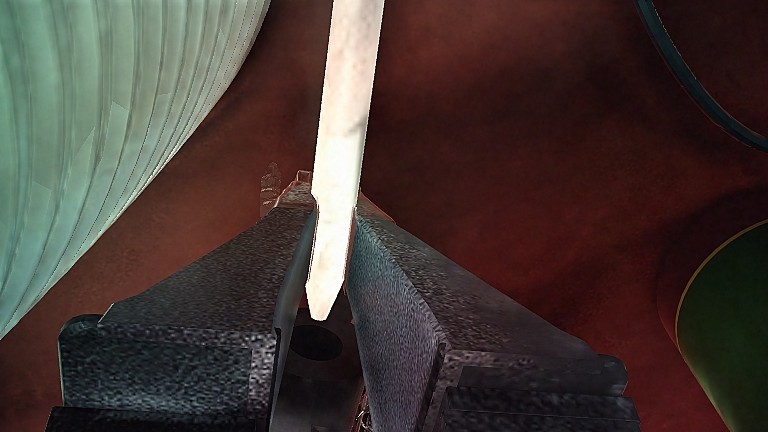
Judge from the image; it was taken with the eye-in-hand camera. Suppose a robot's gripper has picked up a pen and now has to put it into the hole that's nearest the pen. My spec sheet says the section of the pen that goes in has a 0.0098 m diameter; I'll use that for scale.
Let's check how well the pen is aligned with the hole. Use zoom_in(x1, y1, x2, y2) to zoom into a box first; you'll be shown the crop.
zoom_in(230, 150, 470, 390)
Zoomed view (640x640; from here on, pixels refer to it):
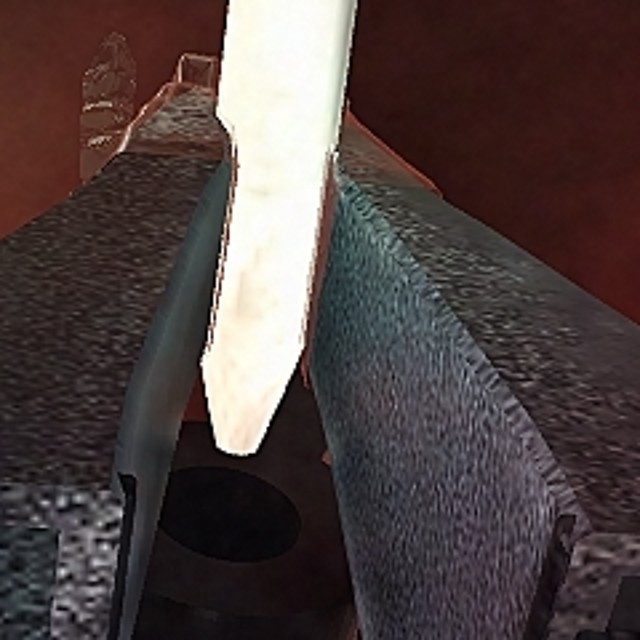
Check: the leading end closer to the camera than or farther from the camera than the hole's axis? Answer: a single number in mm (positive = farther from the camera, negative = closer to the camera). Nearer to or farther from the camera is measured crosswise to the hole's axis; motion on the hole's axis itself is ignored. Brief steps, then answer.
Leading end at [236, 444], hole at [226, 512]
Gap along the axis ≈ 3.3 mm
Pushed straight in, it lands at [228, 476]
Its miss has a component of 35.7 px farther from the camera
Scale that way ≈ 7.0 px/mm
Offset = 35.7 / 7.0 = 5.1 mm
Answer: 5.1
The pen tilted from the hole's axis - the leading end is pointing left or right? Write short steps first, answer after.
Leading end at [236, 444]
30 mm back along its center line: [279, 107]
If it were straight, that would be at [317, 131]
The difference has a component of 43.0 px left
At about 12.77 px/mm, that's 43.0 / 12.77 = 3.4 mm
Its rear end leans asin(3.4 / 30) = 7° that way, so its leading end points right
Answer: Right
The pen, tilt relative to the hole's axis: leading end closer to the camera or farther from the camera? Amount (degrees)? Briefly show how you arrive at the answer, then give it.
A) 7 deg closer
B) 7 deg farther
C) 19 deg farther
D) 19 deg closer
If it were straight, the pen would be seen about 56° from end-on
It's seen about 63° from end-on
Its rear end leans 63 - 56 = 7° farther from the camera, so its leading end points closer to the camera
Answer: A
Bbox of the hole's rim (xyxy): [149, 465, 301, 562]
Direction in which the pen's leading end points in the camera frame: [-0.14, 0.93, 0.34]
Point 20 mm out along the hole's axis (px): [278, 309]
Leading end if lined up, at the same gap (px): [234, 480]
